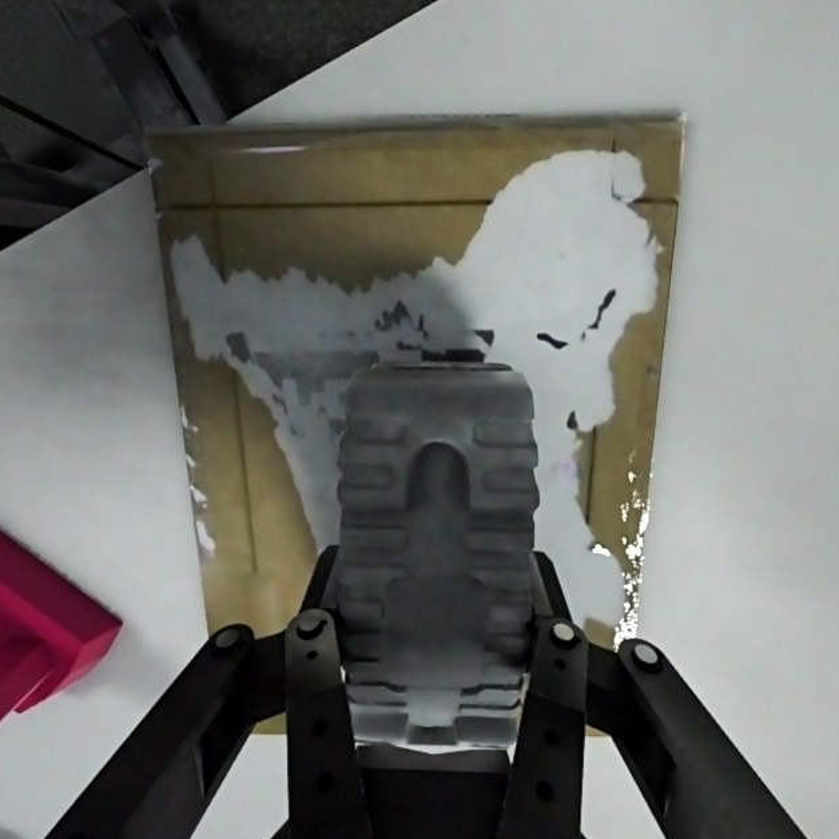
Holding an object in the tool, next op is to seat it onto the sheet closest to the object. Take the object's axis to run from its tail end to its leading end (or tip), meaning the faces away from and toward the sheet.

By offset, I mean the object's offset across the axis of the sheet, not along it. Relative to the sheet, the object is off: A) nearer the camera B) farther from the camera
B
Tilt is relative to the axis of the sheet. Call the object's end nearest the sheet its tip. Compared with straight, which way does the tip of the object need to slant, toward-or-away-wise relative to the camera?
Away from the camera
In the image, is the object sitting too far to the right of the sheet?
Yes
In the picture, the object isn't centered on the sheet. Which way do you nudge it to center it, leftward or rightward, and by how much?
Leftward, 11.7 mm
